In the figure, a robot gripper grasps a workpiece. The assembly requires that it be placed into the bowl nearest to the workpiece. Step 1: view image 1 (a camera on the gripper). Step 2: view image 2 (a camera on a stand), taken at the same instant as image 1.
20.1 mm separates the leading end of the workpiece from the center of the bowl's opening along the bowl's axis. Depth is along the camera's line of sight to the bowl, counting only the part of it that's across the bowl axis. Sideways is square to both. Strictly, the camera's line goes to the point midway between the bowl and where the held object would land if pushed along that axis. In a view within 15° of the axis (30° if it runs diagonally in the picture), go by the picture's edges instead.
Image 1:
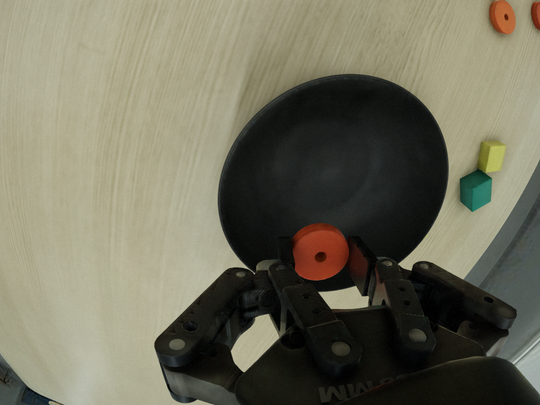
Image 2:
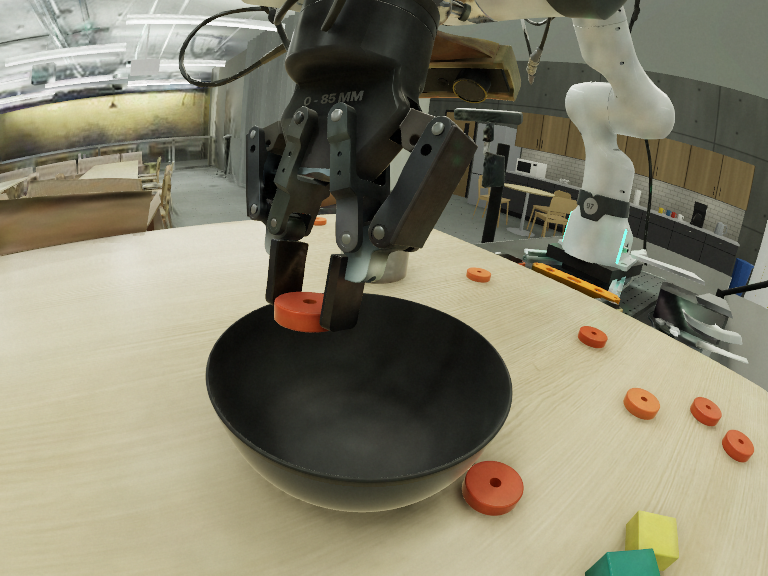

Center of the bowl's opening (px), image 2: [361, 355]
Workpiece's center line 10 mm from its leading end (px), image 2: [309, 301]
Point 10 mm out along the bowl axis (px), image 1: [351, 213]
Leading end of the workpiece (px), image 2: [308, 319]
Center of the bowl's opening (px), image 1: [347, 205]
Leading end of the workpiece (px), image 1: [317, 248]
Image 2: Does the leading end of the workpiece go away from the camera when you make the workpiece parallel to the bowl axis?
Yes
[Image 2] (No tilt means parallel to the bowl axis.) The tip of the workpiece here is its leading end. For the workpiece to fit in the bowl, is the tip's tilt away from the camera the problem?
No
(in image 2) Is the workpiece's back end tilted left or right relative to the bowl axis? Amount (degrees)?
Right, 2 degrees
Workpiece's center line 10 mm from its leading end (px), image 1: [320, 256]
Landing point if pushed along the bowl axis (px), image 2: [308, 351]
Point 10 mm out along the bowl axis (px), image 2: [362, 340]
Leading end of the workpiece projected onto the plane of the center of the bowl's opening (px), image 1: [310, 229]
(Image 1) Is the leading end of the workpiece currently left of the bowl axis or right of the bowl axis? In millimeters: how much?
Left, 29 mm
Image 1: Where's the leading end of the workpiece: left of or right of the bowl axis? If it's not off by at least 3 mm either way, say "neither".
Left
